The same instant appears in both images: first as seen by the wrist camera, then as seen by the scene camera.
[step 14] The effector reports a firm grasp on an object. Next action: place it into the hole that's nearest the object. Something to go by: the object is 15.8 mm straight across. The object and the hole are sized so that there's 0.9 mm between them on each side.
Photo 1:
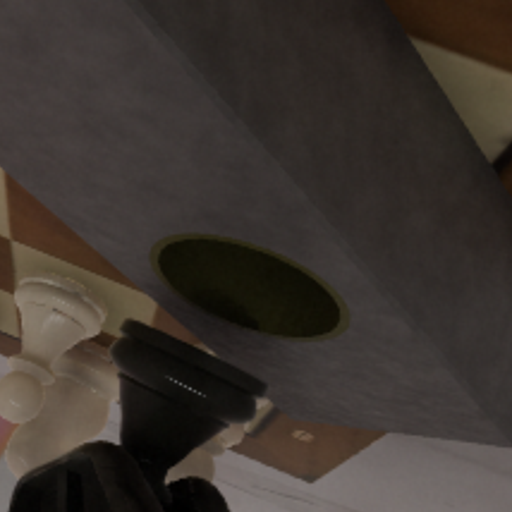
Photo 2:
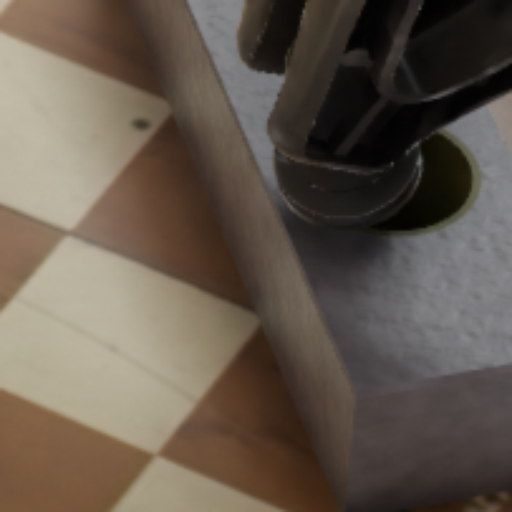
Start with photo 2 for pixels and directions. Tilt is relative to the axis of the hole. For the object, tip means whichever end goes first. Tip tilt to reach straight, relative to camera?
15° toward the camera.
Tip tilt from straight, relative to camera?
15° away from the camera.
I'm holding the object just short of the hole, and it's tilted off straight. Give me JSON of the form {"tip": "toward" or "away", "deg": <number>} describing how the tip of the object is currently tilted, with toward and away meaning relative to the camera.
{"tip": "away", "deg": 15}
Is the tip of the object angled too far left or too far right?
Too far right
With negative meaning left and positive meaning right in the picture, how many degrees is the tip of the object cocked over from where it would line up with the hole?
10°
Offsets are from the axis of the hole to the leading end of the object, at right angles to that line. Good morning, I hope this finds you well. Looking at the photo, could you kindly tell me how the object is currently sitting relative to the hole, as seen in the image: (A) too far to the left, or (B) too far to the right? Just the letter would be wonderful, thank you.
A
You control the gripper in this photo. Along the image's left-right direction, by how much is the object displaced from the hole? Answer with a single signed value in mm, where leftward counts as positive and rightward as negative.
+4.5 mm
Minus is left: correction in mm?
4.5 mm
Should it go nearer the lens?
No
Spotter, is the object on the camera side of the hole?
Yes
